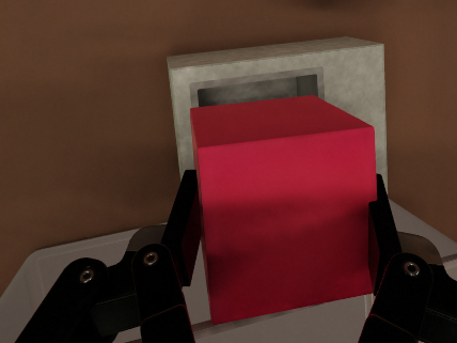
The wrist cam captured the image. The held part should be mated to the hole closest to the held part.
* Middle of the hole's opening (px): (263, 140)
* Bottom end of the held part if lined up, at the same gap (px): (272, 152)

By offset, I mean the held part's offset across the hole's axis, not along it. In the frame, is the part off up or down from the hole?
down
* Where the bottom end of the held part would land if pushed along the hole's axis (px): (249, 150)

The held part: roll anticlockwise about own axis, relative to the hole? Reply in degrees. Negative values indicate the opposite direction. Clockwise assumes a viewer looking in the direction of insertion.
-1
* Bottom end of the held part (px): (257, 162)
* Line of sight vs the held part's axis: 23°

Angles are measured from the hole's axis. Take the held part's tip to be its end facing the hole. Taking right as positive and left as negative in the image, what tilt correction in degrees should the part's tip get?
-3°

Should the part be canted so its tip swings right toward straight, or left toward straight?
Left

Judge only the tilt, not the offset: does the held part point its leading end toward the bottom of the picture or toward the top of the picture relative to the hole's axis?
Down
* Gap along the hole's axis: 17.2 mm
